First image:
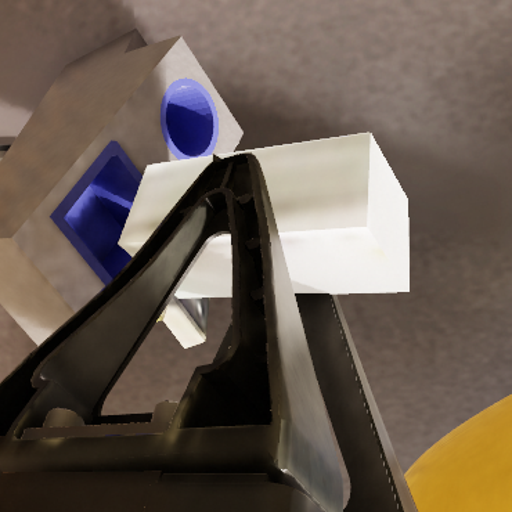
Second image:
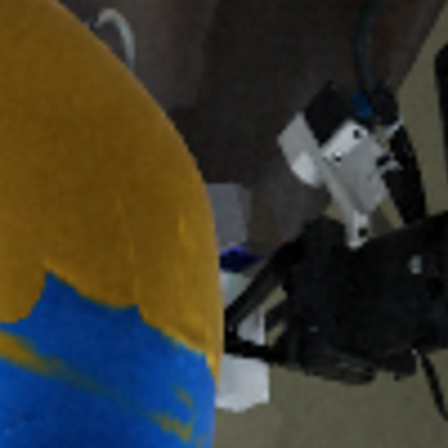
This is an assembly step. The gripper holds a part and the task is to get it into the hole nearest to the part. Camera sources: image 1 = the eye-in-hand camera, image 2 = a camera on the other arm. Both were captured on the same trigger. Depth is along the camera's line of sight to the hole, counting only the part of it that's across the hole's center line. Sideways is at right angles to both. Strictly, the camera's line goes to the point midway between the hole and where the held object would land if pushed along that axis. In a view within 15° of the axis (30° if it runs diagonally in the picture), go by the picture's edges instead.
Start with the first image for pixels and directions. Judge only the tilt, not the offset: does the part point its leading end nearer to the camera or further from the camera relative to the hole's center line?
nearer
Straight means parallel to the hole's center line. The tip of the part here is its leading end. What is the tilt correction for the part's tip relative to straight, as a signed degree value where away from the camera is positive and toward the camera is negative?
+9°
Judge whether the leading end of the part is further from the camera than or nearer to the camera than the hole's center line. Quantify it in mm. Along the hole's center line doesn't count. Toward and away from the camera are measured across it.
4.7 mm further
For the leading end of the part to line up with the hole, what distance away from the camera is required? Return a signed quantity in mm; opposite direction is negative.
-4.7
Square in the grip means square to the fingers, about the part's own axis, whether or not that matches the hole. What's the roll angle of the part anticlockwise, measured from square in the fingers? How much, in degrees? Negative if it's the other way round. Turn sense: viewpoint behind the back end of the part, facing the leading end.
6
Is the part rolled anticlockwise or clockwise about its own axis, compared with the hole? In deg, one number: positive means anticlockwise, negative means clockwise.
13
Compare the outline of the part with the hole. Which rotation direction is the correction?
Clockwise
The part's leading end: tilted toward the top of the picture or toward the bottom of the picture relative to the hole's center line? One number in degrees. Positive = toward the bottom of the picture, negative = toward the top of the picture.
0
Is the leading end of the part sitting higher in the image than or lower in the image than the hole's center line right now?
lower
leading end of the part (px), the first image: (163, 229)
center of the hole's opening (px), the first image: (121, 223)
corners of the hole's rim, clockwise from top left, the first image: (115, 152), (170, 227), (128, 298), (63, 217)
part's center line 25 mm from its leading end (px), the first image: (239, 225)
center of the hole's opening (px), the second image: (228, 263)
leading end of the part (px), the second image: (227, 283)
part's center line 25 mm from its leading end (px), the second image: (229, 327)
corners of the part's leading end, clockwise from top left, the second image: (195, 286), (224, 270), (258, 280), (229, 295)
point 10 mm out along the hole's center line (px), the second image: (232, 280)
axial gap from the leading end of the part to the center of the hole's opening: 12.3 mm
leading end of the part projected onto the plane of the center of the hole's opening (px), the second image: (222, 262)
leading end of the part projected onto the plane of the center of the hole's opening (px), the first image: (133, 231)
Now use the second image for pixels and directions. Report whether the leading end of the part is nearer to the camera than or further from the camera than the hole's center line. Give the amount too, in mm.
4.1 mm nearer
